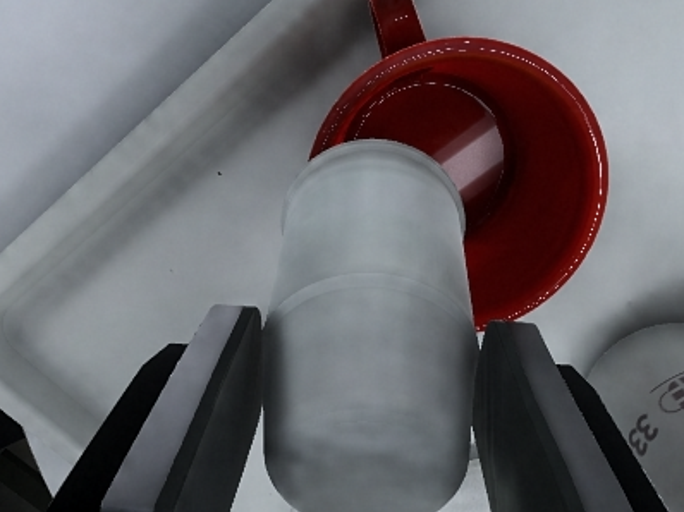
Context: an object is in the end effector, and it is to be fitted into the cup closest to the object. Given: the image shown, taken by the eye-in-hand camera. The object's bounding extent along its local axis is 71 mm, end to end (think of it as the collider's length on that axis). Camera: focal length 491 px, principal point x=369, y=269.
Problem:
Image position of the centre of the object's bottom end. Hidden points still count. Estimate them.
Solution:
x=372, y=226
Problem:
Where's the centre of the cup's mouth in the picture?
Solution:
x=456, y=204
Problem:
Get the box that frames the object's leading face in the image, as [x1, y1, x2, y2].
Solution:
[282, 138, 464, 298]
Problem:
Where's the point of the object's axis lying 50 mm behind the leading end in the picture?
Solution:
x=368, y=371
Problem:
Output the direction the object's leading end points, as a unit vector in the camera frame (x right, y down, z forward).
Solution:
[0.02, -0.56, 0.83]
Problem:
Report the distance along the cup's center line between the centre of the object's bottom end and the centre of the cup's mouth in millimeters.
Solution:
26.4 mm
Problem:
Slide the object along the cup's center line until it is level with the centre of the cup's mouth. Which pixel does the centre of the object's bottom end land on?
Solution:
x=372, y=204
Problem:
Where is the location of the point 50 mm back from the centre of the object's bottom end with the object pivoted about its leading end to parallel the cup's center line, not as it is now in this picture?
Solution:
x=372, y=307
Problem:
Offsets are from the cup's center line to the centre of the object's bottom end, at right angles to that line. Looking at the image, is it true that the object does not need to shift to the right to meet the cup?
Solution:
No
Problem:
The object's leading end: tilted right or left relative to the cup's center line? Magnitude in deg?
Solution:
Right, 1°
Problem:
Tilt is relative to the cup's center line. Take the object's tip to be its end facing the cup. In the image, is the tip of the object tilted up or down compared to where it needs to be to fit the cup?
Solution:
up
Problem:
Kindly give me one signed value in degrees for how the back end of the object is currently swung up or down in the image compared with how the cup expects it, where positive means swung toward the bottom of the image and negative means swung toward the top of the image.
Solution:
+14°
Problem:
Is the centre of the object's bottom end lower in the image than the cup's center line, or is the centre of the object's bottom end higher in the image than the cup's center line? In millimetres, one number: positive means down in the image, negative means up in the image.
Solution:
0.1
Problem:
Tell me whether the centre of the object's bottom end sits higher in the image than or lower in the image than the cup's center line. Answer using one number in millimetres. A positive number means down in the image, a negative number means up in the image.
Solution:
0.1
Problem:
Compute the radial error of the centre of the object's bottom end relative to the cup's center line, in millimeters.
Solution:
25.3 mm
